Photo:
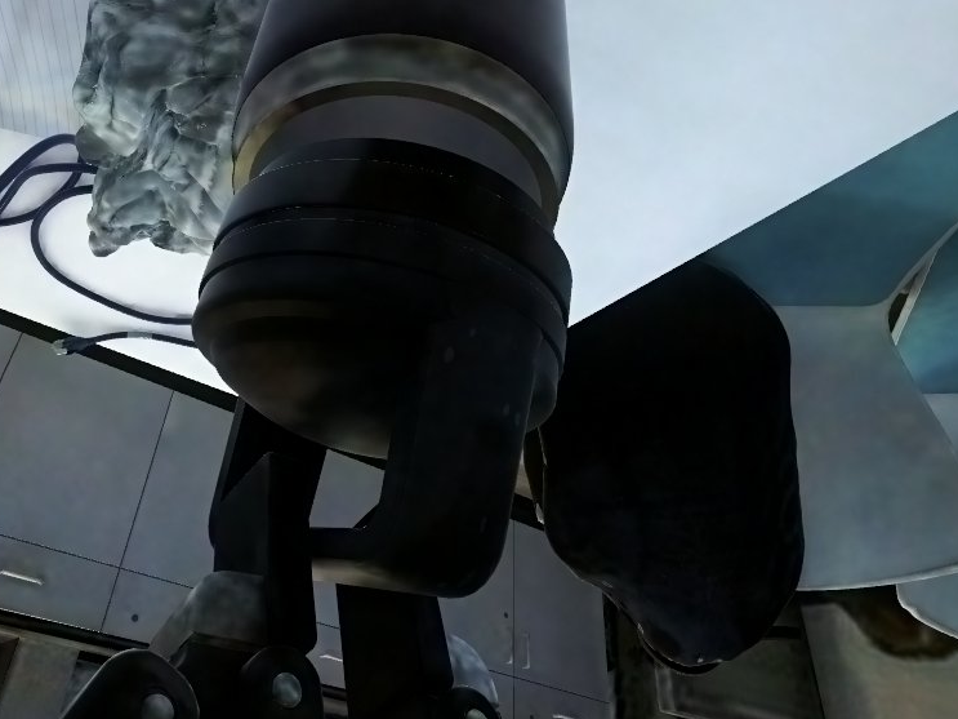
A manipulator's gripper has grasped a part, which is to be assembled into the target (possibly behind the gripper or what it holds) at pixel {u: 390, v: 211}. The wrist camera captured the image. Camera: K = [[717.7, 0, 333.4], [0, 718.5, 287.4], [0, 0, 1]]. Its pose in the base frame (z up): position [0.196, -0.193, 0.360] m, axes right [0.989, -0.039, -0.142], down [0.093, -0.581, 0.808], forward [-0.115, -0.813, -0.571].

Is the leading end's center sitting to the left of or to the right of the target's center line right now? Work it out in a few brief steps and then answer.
Leading end at [398, 237], target at [390, 211]
Gap along the axis ≈ 10.4 mm
Pushed straight in, it lands at [402, 203]
Its miss has a component of 10.3 px to the right
Scale that way ≈ 4.18 px/mm
Offset = 10.3 / 4.18 = 2.5 mm
Answer: right
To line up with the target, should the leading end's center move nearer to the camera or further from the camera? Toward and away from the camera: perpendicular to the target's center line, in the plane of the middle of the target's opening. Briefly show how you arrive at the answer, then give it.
Leading end at [398, 237], target at [390, 211]
Gap along the axis ≈ 10.4 mm
Pushed straight in, it lands at [402, 203]
Its miss has a component of 9.4 px nearer to the camera
Scale that way ≈ 2.81 px/mm
Offset = 9.4 / 2.81 = 3.3 mm
Answer: further
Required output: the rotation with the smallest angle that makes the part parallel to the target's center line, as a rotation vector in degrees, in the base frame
[-8, 5, 0]
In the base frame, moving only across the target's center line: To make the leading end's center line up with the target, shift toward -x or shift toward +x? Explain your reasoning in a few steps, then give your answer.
Move to the right ≈ -2.5 mm, along [1.00, -0.05, 0.00]
Move further from the camera ≈ 3.3 mm, along [-0.05, -1.00, 0.00]
x: -2.5 × 1.0 + 3.3 × -0.05 = -2.7 mm
Answer: -x
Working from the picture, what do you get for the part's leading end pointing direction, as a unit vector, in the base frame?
[0.09, 0.15, -0.98]
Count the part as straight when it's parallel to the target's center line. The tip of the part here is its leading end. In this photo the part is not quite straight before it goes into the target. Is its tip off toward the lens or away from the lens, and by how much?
Toward the lens, 9°
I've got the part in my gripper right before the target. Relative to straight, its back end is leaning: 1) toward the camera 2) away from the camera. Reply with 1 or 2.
2
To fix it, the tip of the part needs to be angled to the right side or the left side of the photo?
It needs to be angled to the left side.
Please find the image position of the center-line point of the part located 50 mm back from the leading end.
[350, 448]
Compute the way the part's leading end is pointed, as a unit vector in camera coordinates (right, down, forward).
[0.23, -0.87, 0.43]
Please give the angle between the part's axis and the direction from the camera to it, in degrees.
59 deg
